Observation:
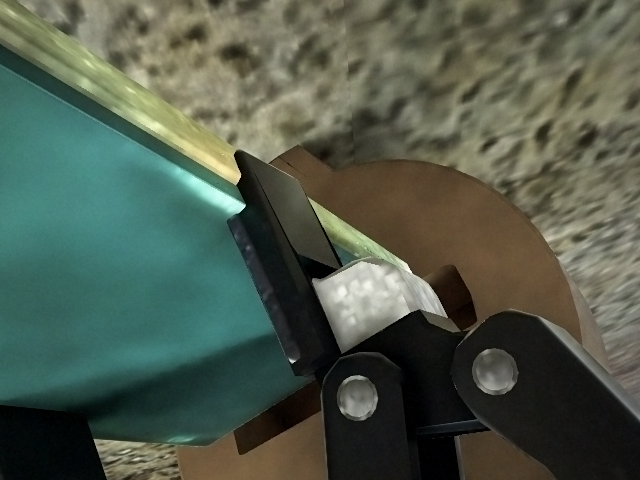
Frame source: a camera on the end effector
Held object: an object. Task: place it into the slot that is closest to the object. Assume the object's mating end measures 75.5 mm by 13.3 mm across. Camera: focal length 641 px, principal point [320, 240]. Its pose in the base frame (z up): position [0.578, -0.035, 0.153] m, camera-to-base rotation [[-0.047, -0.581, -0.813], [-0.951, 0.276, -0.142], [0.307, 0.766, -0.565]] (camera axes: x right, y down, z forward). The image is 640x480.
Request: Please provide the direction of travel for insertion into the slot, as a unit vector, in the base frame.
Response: [-0.86, -0.50, 0.00]
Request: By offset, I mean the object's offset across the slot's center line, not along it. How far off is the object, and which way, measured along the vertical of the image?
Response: 4 mm toward the bottom
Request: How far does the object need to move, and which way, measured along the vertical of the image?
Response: 4 mm toward the top
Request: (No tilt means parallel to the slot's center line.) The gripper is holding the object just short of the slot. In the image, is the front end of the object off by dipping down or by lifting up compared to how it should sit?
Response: up
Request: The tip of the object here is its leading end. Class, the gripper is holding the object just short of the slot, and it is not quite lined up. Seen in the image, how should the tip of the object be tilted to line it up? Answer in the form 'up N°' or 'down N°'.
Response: down 3°
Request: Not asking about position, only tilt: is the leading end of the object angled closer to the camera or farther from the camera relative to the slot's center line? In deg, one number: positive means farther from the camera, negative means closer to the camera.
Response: 1
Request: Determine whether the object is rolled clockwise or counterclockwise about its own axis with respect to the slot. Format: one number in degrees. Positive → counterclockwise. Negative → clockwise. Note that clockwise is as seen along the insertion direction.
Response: 1
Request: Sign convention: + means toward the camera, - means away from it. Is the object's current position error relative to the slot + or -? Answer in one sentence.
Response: The error is -.
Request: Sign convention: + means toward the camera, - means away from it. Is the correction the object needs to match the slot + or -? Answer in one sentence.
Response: The correction is +.
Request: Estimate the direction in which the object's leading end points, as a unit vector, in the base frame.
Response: [-0.85, -0.53, -0.05]
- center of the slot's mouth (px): [342, 361]
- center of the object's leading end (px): [304, 360]
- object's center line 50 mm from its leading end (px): [169, 322]
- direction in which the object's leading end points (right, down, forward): [0.53, 0.30, 0.79]
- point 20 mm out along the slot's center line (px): [303, 345]
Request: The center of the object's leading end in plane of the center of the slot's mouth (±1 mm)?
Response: no
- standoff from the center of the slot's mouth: 13 mm
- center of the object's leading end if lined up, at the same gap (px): [317, 350]
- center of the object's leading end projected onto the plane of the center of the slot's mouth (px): [330, 371]
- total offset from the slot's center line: 4 mm
